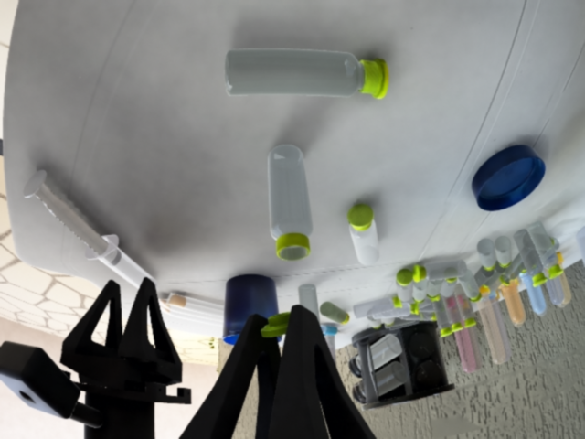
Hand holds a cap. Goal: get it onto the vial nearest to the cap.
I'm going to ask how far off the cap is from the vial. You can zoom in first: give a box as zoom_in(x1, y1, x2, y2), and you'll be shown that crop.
zoom_in(220, 220, 350, 350)
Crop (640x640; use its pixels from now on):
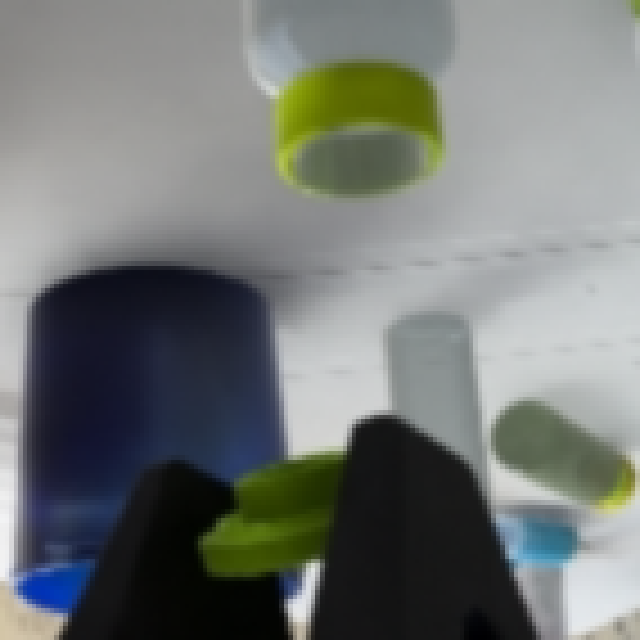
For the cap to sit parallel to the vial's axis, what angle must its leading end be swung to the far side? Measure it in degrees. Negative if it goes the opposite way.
24
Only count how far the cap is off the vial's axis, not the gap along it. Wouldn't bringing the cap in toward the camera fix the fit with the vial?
Yes
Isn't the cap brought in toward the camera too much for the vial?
No
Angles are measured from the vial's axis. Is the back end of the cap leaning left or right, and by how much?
Right, 11°
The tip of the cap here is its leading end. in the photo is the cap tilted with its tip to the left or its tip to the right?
left
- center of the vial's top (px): (361, 162)
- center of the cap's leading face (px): (291, 466)
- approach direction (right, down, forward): [-0.08, -0.82, 0.57]
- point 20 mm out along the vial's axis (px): (381, 384)
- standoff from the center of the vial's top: 25.1 mm
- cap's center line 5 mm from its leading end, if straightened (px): (295, 526)
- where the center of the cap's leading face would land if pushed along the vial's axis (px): (274, 188)
